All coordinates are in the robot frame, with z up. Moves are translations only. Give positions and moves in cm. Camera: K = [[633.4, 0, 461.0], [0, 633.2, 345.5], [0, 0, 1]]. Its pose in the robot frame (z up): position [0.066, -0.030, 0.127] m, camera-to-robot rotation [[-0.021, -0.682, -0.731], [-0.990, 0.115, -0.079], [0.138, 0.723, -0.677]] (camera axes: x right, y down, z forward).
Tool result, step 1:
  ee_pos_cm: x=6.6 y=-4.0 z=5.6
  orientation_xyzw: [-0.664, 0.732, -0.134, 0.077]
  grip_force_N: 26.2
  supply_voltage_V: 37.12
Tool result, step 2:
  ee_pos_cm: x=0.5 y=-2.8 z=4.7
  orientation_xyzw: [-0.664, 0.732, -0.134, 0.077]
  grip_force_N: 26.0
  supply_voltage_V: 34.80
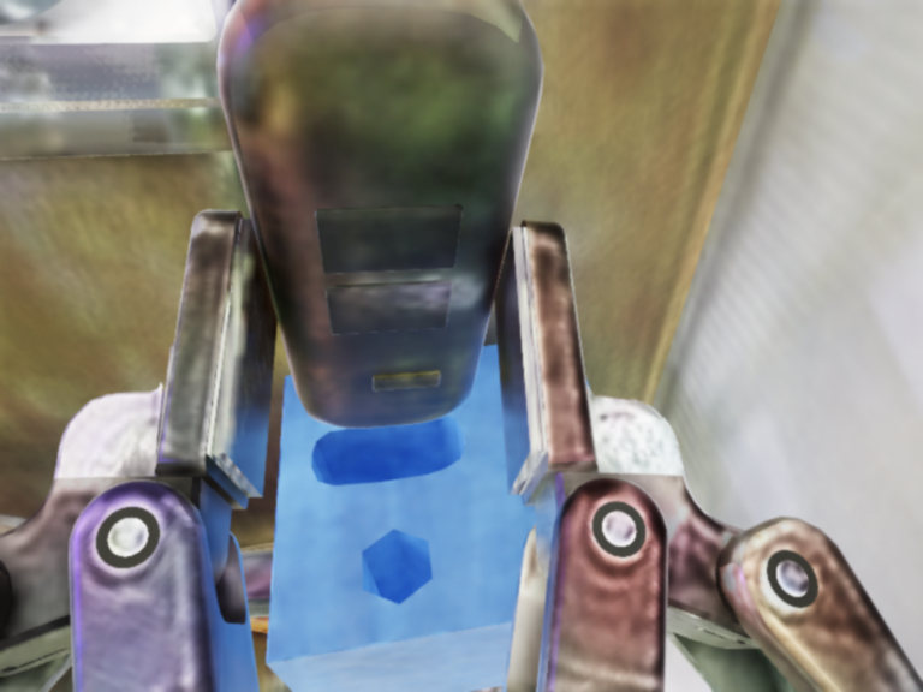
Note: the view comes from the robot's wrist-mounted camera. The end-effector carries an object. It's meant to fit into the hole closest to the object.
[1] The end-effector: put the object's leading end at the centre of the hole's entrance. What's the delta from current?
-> x=-2.9 y=0.2 z=-0.9

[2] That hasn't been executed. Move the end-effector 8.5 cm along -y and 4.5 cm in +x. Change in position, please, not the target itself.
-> x=4.5 y=-8.5 z=0.0

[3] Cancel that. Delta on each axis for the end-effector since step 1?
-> x=-6.1 y=1.2 z=-0.9
